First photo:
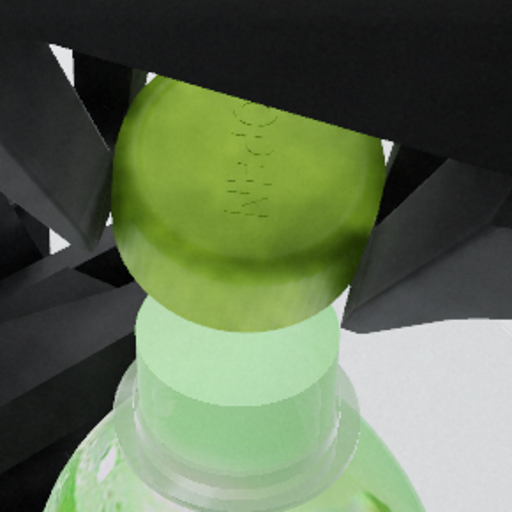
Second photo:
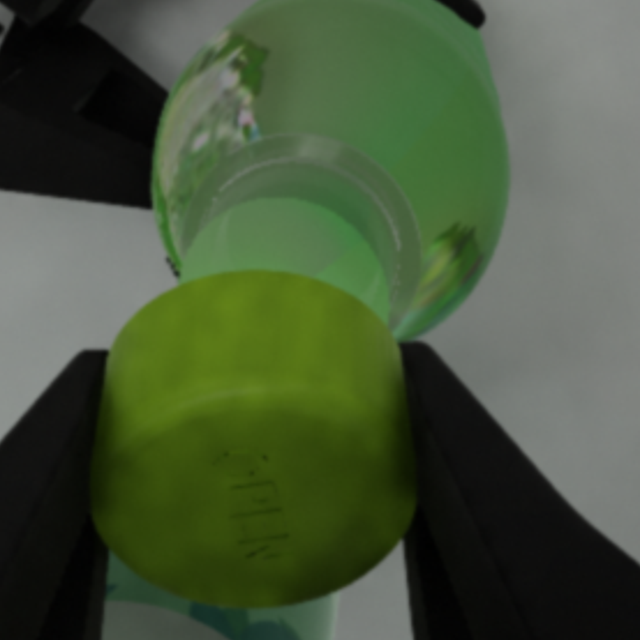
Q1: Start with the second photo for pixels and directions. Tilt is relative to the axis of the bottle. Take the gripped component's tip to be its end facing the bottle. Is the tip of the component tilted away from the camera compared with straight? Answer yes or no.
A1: no
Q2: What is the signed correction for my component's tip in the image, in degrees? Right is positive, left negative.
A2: 15°
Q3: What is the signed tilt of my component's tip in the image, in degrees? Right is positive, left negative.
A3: -15°
